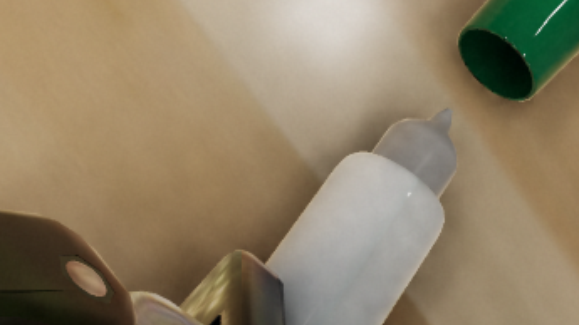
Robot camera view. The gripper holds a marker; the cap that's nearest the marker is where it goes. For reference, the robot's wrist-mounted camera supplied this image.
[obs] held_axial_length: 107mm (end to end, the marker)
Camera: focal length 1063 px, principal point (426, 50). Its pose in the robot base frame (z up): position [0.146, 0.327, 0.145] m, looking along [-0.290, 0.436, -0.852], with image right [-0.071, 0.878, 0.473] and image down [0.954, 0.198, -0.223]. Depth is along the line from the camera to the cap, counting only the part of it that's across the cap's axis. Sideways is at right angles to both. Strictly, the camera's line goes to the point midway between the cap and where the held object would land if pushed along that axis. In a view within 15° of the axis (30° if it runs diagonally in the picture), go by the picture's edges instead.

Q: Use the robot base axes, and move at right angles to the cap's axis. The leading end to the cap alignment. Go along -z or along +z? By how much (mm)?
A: 1.7 mm +z
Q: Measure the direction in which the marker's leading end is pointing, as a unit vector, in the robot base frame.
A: [-0.85, 0.52, -0.01]
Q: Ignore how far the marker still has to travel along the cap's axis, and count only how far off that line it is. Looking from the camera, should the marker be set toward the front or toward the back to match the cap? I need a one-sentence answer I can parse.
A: It should be set toward the front.
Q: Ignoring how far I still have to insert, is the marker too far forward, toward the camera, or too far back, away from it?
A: It's too far back.
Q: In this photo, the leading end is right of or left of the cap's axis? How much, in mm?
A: 0.3 mm left
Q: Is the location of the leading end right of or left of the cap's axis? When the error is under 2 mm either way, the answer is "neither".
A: neither
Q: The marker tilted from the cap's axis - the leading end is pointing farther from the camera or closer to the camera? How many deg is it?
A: 1.2° closer
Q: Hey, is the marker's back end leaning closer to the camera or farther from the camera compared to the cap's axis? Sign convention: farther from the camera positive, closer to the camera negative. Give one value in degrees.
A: +1.2
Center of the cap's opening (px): (495, 64)
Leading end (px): (449, 110)
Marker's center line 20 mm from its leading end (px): (378, 214)
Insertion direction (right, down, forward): [0.62, -0.61, 0.50]
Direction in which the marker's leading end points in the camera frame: [0.51, -0.71, 0.48]
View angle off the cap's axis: 58.0°
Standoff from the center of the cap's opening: 10.5 mm
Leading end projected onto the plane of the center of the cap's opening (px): (490, 67)
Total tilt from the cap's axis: 8.3°
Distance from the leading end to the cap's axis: 1.7 mm
